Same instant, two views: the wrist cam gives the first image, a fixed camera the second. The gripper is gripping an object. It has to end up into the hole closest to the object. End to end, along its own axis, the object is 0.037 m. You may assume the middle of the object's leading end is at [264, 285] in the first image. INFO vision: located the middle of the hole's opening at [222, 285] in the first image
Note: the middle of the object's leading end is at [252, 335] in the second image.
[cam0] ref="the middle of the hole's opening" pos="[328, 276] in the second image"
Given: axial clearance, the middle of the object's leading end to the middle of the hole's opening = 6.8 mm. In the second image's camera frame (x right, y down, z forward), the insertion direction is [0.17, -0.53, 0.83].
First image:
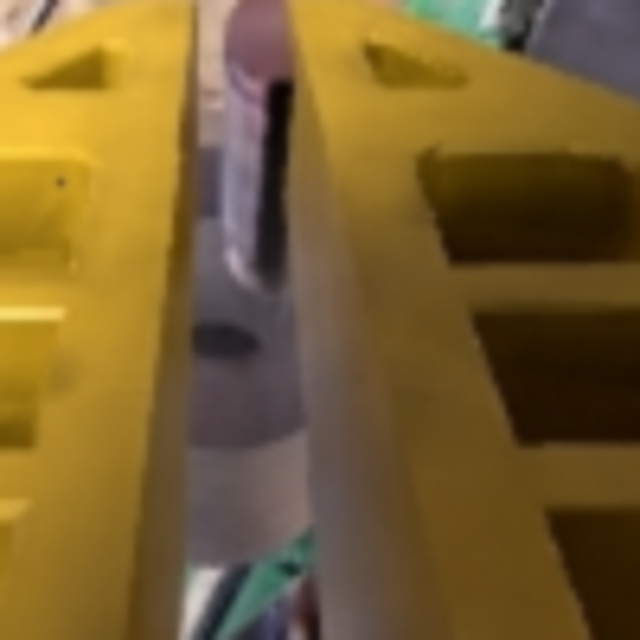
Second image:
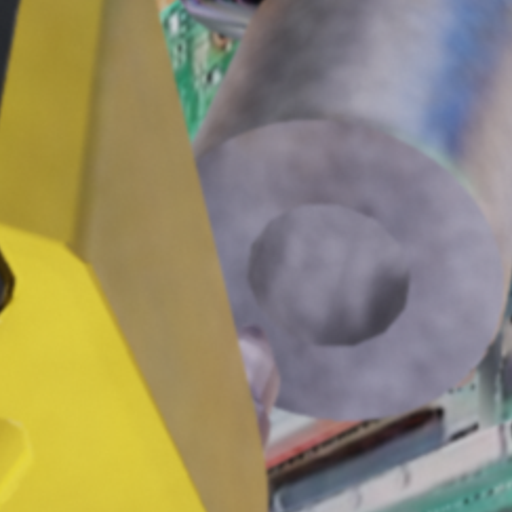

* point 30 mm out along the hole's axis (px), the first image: [233, 100]
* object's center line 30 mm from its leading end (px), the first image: [275, 88]
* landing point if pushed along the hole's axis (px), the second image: [271, 283]
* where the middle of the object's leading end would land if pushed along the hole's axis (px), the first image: [260, 321]
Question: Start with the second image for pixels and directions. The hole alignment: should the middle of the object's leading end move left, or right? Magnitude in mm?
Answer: right, 3.7 mm
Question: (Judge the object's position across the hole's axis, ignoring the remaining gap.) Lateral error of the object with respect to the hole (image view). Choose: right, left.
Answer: Left
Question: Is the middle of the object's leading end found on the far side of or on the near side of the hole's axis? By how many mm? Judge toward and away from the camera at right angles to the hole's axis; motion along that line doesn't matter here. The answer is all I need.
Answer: far side, 2.2 mm
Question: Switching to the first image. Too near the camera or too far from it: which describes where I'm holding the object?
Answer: Too near the camera.
